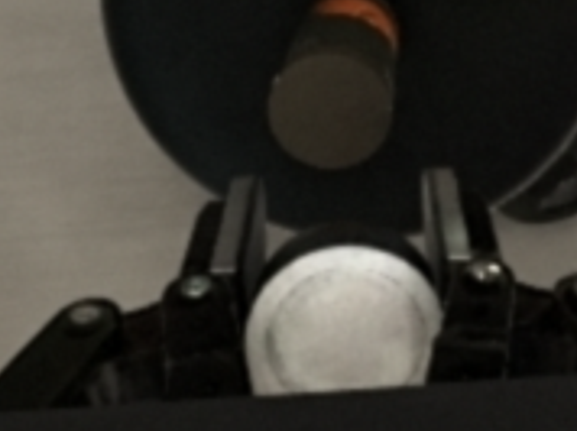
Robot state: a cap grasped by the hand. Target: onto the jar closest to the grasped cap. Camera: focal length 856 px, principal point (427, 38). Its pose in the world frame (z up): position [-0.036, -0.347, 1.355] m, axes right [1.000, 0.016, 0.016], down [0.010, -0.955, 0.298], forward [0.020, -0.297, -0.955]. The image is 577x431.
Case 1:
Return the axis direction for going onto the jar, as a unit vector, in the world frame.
[0.00, 0.00, -1.00]
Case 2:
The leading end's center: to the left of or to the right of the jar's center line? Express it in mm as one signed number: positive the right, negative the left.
13.4
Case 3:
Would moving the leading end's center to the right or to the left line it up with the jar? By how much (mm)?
13.4 mm left
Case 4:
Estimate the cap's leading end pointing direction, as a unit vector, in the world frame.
[-0.08, -0.09, -0.99]
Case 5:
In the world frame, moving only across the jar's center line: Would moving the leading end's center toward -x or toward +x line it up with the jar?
-x
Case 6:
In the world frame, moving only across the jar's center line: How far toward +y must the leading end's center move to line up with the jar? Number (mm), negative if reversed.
4.2
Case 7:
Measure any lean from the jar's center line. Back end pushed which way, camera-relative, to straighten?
Away from the camera.
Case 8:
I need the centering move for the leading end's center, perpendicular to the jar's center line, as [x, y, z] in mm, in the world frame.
[-12.9, 4.2, 0.0]
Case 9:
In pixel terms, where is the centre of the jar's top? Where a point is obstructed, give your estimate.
(329, 112)
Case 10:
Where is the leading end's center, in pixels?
(346, 308)
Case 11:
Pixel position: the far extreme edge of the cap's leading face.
(331, 391)
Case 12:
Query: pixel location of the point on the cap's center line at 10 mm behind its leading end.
(346, 333)
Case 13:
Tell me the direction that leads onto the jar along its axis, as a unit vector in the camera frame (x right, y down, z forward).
[-0.02, -0.30, 0.95]
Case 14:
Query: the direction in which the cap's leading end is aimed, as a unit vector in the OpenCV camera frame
[-0.09, -0.21, 0.97]
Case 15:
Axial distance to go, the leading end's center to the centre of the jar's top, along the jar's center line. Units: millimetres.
Hard to tell at this size: roughly 87 to 116 mm. A closer look would help.
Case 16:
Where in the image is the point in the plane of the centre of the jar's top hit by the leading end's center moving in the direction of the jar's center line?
(369, 124)
